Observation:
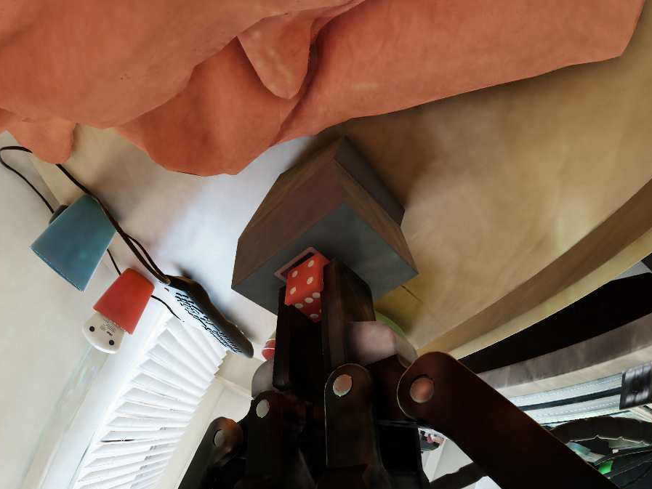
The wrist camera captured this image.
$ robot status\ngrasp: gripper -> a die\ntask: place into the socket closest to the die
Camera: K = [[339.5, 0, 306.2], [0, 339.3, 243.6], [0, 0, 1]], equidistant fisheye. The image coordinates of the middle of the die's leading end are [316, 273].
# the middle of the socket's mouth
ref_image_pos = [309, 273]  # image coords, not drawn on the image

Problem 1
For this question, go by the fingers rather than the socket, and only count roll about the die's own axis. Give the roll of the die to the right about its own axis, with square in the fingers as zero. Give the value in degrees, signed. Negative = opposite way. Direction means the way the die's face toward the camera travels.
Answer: -4

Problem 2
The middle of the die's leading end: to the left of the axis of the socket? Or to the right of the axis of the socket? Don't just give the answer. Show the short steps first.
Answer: Leading end at [316, 273], socket at [309, 273]
Gap along the axis ≈ 2.6 mm
Pushed straight in, it lands at [316, 267]
Its miss has a component of 7.3 px to the right
Scale that way ≈ 2.86 px/mm
Offset = 7.3 / 2.86 = 2.6 mm
Answer: Right

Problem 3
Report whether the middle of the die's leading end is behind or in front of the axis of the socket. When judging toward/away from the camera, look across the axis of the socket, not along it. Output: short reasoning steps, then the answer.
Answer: Leading end at [316, 273], socket at [309, 273]
Gap along the axis ≈ 2.6 mm
Pushed straight in, it lands at [316, 267]
Its miss has a component of 5.1 px toward the viewer
Scale that way ≈ 2.01 px/mm
Offset = 5.1 / 2.01 = 2.5 mm
Answer: In front

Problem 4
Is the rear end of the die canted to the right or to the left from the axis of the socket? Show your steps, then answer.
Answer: Leading end at [316, 273]
10 mm back along its center line: [315, 295]
If it were straight, that would be at [319, 295]
The difference has a component of 3.2 px to the left
At about 3.11 px/mm, that's 3.2 / 3.11 = 1.0 mm
Its rear end leans asin(1.0 / 10) = 6° that way, so its leading end points to the right
Answer: Left

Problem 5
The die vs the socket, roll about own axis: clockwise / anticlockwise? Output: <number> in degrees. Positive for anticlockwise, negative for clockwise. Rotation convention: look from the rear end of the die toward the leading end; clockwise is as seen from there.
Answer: 0

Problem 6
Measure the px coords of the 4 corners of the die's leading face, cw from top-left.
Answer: [287, 271], [318, 251], [346, 274], [315, 292]

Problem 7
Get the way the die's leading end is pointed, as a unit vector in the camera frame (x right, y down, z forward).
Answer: [0.05, -0.66, 0.75]

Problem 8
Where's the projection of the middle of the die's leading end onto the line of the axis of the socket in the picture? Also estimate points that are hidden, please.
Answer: [309, 278]
